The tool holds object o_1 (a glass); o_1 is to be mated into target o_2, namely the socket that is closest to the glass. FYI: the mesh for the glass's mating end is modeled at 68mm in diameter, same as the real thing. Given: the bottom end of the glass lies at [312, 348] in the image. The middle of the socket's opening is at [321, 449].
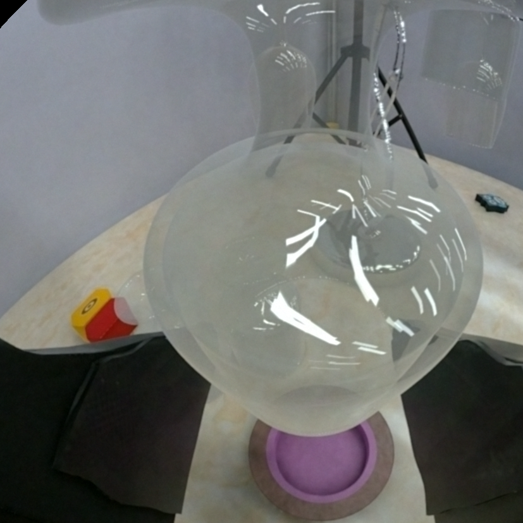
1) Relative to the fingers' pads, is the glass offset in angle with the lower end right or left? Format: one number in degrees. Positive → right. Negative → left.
-1

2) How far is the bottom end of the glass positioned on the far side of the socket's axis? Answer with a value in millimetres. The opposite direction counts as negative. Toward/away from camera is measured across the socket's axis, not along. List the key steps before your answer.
Lower end at [312, 348], socket at [321, 449]
Gap along the axis ≈ 115.4 mm
Pushed straight in, it lands at [315, 434]
Its miss has a component of 14.8 px farther from the camera
Scale that way ≈ 1.29 px/mm
Offset = 14.8 / 1.29 = 11.5 mm
=> 11.5

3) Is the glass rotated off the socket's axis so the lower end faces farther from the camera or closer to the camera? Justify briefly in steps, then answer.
If it were straight, the glass would be seen about 34° from end-on
It's seen about 21° from end-on
Its rear end leans 34 - 21 = 13° closer to the camera, so its lower end points farther from the camera
=> farther

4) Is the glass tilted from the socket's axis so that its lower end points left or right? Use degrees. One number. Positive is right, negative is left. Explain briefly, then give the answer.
Lower end at [312, 348]
50 mm back along its center line: [313, 271]
If it were straight, that would be at [310, 240]
The difference has a component of 3.8 px right
At about 4.03 px/mm, that's 3.8 / 4.03 = 0.9 mm
Its rear end leans asin(0.9 / 50) = 1° that way, so its lower end points left
=> -1

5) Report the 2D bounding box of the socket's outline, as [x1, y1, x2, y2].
[273, 405, 369, 495]

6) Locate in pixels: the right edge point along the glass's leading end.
[398, 348]

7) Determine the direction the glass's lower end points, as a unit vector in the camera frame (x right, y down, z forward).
[-0.02, 0.49, 0.87]
